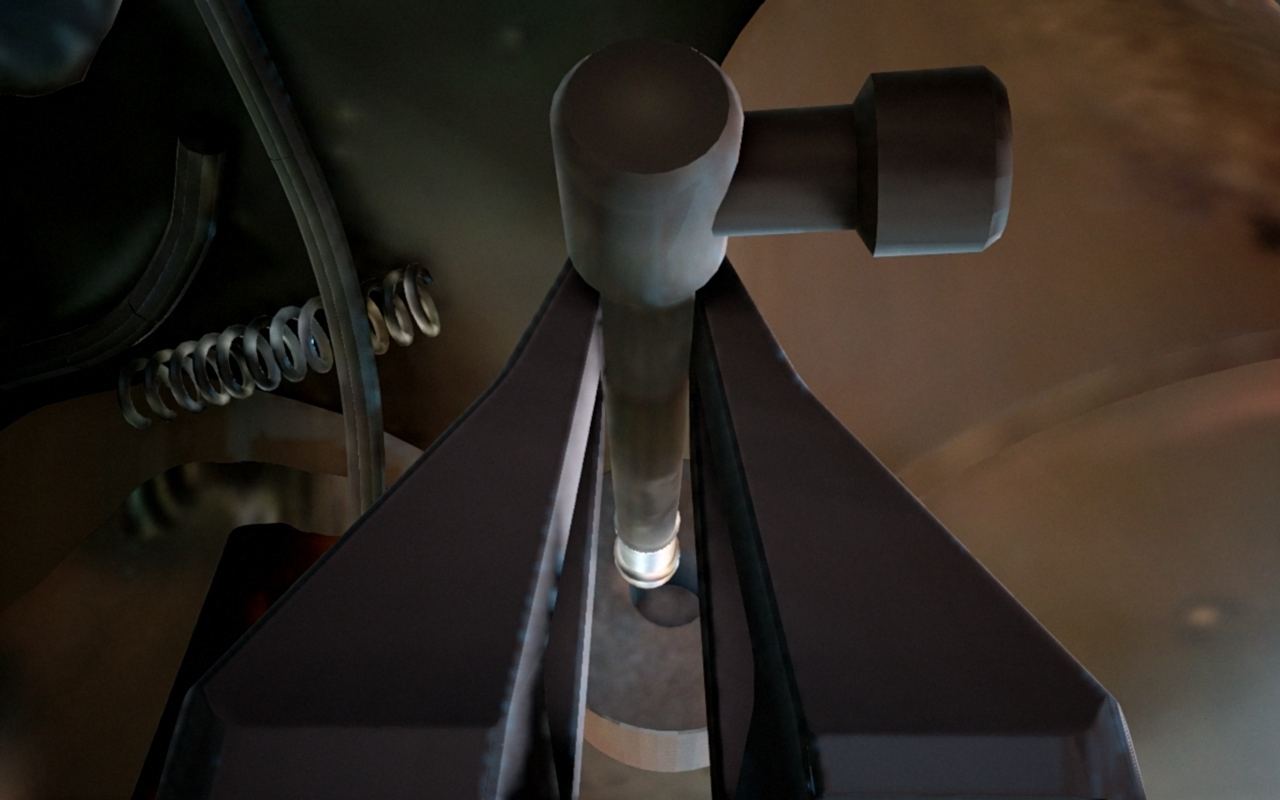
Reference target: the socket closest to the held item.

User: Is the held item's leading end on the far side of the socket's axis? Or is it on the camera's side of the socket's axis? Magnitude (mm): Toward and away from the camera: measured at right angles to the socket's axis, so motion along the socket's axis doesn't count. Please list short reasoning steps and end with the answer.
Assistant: Leading end at (646, 559), socket at (670, 587)
Gap along the axis ≈ 1.2 mm
Pushed straight in, it lands at (646, 561)
Its miss has a component of 25.8 px away from the camera
Scale that way ≈ 4.5 px/mm
Offset = 25.8 / 4.5 = 5.7 mm
Final answer: far side, 5.7 mm
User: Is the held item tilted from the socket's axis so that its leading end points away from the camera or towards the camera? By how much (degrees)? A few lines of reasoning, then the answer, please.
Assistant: Leading end at (646, 559)
50 mm back along its center line: (646, 489)
If it were straight, that would be at (644, 461)
The difference has a component of 27.2 px towards the camera
At about 5.35 px/mm, that's 27.2 / 5.35 = 5.1 mm
Its back end leans asin(5.1 / 50) = 6° that way, so its leading end points away from the camera
Final answer: away, 6 degrees
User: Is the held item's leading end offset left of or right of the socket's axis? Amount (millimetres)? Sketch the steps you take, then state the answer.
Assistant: Leading end at (646, 559), socket at (670, 587)
Gap along the axis ≈ 1.2 mm
Pushed straight in, it lands at (646, 561)
Its miss has a component of 23.4 px left
Scale that way ≈ 4.69 px/mm
Offset = 23.4 / 4.69 = 5.0 mm
Final answer: left, 5.0 mm
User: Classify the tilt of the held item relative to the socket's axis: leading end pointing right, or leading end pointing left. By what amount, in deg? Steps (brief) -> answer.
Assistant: Leading end at (646, 559)
50 mm back along its center line: (646, 489)
If it were straight, that would be at (644, 461)
The difference has a component of 2.6 px right
At about 5.83 px/mm, that's 2.6 / 5.83 = 0.4 mm
Its back end leans asin(0.4 / 50) = 0° that way
Final answer: 0 degrees
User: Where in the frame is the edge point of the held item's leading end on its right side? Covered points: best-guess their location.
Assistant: (677, 559)
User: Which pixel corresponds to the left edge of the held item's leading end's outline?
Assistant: (616, 558)
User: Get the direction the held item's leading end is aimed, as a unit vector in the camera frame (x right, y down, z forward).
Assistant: [0.01, 0.37, 0.93]
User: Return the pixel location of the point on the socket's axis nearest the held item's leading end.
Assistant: (670, 585)
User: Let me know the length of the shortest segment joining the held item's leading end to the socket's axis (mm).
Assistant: 7.6 mm
